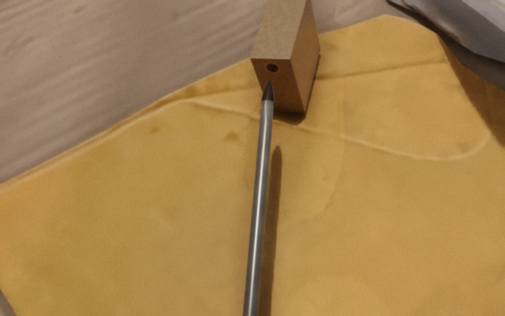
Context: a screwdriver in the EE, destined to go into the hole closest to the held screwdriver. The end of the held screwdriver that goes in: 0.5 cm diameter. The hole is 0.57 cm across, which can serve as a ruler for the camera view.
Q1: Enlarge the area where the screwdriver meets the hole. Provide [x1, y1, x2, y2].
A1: [210, 10, 320, 120]
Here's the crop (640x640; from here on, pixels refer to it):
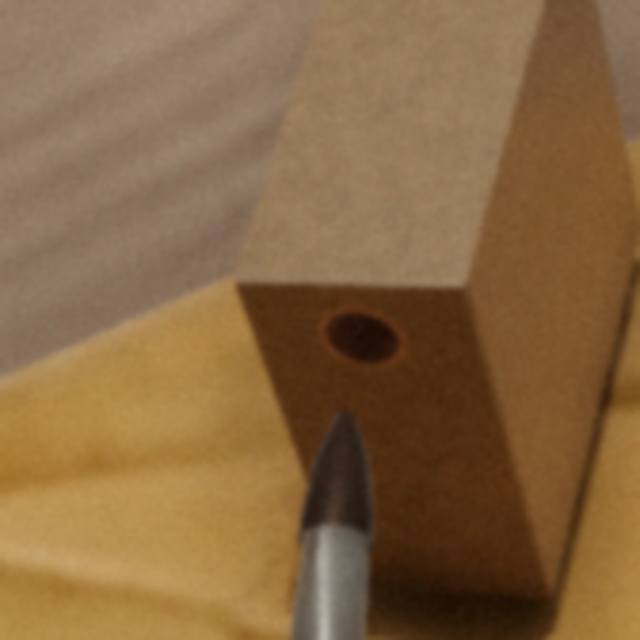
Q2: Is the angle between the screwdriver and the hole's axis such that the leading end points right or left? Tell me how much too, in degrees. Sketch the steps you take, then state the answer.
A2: Leading end at (346, 415)
10 mm back along its center line: (335, 542)
If it were straight, that would be at (311, 531)
The difference has a component of 25.7 px right
At about 14.76 px/mm, that's 25.7 / 14.76 = 1.7 mm
Its tail end leans asin(1.7 / 10) = 10° that way, so its leading end points left
Answer: left, 10°
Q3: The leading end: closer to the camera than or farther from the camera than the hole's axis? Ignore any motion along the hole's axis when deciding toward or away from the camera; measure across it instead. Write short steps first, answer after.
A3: Leading end at (346, 415), hole at (362, 338)
Gap along the axis ≈ 12.2 mm
Pushed straight in, it lands at (385, 281)
Its miss has a component of 61.2 px closer to the camera
Scale that way ≈ 8.79 px/mm
Offset = 61.2 / 8.79 = 7.0 mm
Answer: closer
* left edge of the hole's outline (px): (324, 326)
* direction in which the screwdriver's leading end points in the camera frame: [0.08, -0.91, 0.40]
